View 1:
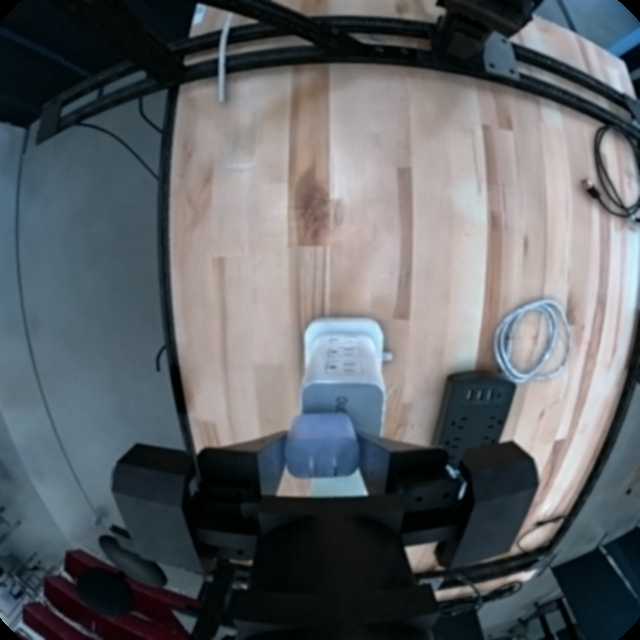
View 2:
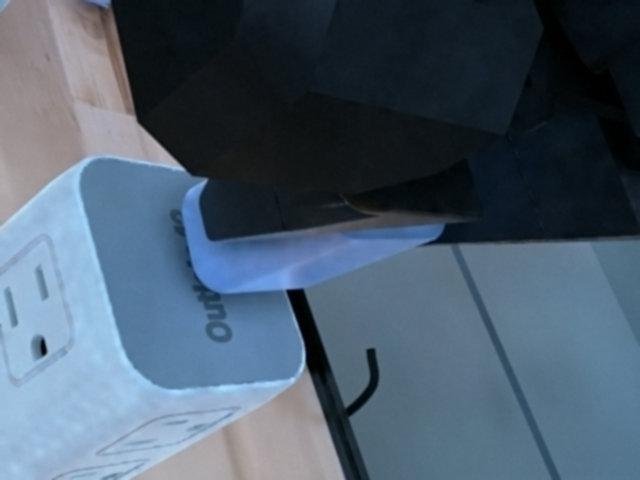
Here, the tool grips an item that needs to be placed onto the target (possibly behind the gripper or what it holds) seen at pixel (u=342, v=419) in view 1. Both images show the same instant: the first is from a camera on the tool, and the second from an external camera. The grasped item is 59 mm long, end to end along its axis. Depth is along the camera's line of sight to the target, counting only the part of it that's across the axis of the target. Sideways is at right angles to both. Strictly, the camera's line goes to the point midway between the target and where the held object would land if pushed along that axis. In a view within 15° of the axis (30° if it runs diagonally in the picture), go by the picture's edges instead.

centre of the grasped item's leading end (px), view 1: [321, 431]
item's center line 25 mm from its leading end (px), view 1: [321, 446]
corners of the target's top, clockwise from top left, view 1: [298, 380], [387, 381], [380, 452], [301, 450]
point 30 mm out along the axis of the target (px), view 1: [341, 443]
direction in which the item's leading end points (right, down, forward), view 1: [-0.02, -0.03, 1.00]
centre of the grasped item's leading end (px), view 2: [253, 238]
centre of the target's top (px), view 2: [198, 271]
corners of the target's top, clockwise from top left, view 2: [61, 144], [248, 177], [320, 382], [130, 400]
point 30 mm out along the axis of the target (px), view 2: [286, 209]
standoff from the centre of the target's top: 7 mm
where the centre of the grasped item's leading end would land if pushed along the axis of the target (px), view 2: [234, 251]
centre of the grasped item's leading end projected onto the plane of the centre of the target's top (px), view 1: [321, 425]

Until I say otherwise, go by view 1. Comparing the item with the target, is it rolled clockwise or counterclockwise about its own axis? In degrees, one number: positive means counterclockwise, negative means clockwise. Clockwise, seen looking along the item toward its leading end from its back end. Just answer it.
+2

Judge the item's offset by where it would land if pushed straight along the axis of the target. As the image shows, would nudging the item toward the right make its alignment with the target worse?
No

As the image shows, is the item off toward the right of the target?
No

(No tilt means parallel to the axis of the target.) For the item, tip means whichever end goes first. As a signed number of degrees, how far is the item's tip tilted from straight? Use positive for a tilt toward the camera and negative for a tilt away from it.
-11°

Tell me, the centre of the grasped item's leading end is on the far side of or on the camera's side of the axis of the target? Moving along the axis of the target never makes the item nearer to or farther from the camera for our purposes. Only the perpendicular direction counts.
far side

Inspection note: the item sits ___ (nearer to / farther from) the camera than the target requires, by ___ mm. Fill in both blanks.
Farther from, 7 mm
